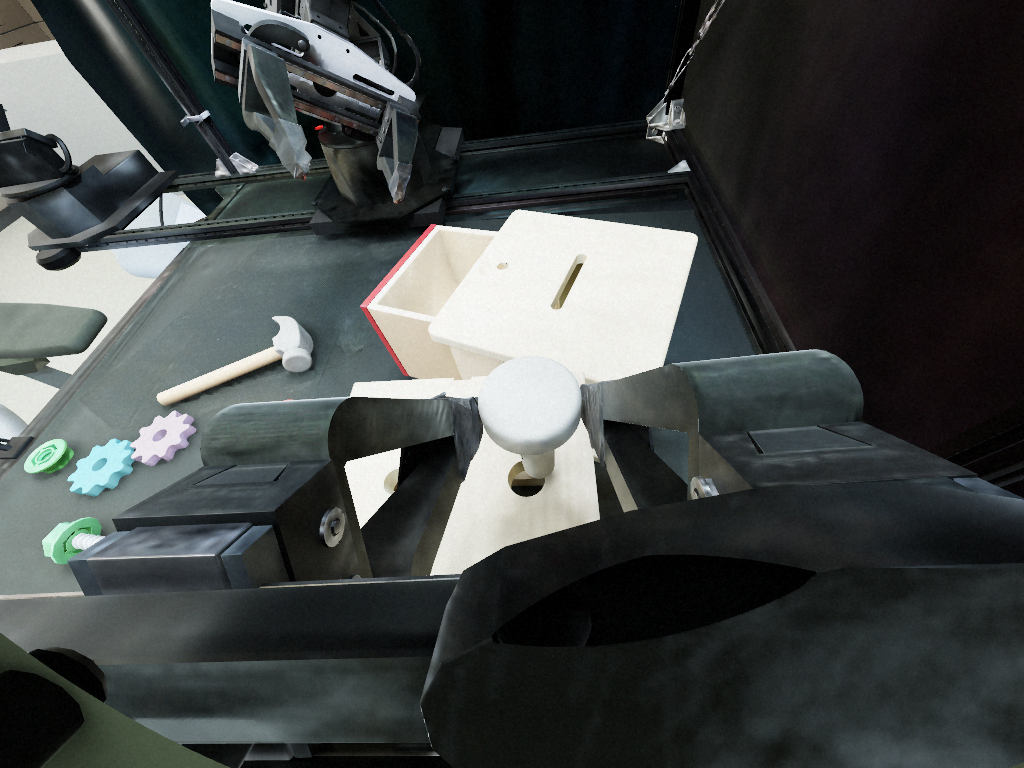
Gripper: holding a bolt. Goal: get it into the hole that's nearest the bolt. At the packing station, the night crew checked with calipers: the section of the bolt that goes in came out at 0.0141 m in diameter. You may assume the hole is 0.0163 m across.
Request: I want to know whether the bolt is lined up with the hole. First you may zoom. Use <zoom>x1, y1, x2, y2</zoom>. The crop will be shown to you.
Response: <zoom>470, 410, 600, 540</zoom>
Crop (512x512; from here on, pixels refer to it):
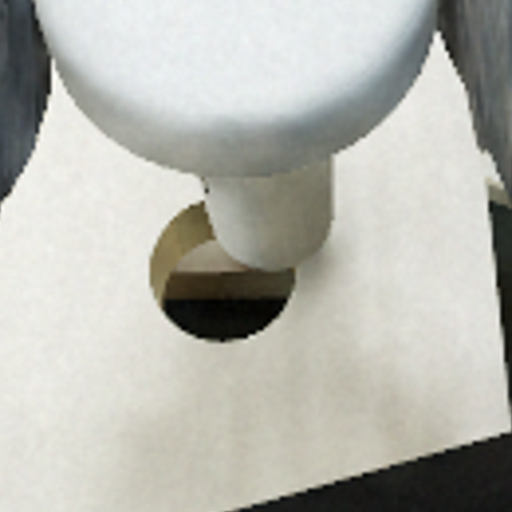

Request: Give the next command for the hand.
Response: Shift the bolt 6.6 mm left and 4.9 mm to the near side. Then guide it straight in.
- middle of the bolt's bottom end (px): [272, 213]
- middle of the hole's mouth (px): [222, 268]
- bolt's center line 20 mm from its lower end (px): [260, 133]
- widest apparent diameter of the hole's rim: 148 px
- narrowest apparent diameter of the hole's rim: 142 px
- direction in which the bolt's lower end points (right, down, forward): [0.12, 0.58, 0.81]
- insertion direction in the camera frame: [0.12, 0.57, 0.82]
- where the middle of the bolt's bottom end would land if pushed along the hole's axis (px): [272, 216]
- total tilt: 1.0°
